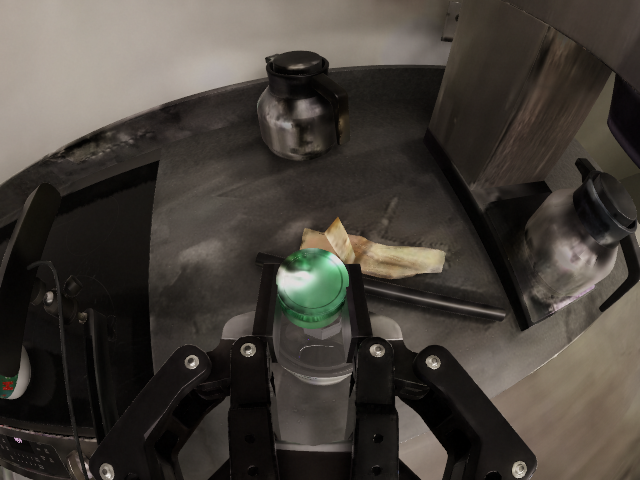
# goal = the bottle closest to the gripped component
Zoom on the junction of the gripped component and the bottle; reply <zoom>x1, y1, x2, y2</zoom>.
<zoom>250, 250, 360, 360</zoom>
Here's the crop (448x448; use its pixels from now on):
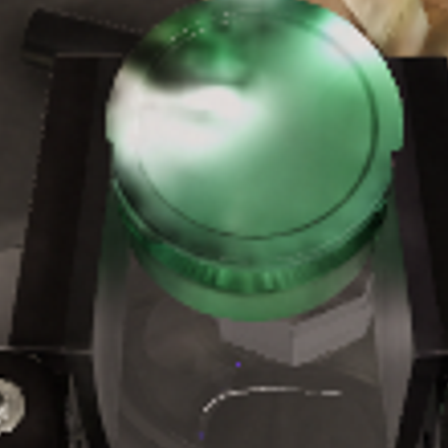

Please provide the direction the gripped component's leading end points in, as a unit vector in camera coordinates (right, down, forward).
[-0.03, 0.53, 0.85]

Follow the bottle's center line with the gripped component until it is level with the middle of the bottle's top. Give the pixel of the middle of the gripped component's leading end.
[253, 210]

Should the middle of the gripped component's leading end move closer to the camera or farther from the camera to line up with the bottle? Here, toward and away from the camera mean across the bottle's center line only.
Closer

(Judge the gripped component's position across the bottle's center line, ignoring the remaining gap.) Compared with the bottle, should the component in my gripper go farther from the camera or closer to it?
It should go closer to the camera.

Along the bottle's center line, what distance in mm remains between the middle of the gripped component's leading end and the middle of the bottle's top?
6.6 mm

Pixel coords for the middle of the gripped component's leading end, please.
[251, 191]

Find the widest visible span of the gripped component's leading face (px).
269

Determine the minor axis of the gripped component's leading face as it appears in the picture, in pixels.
251

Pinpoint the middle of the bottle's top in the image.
[292, 233]

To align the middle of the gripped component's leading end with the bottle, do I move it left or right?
Right

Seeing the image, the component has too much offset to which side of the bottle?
The left

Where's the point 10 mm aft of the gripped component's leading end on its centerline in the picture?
[251, 158]

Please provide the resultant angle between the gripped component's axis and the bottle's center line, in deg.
2
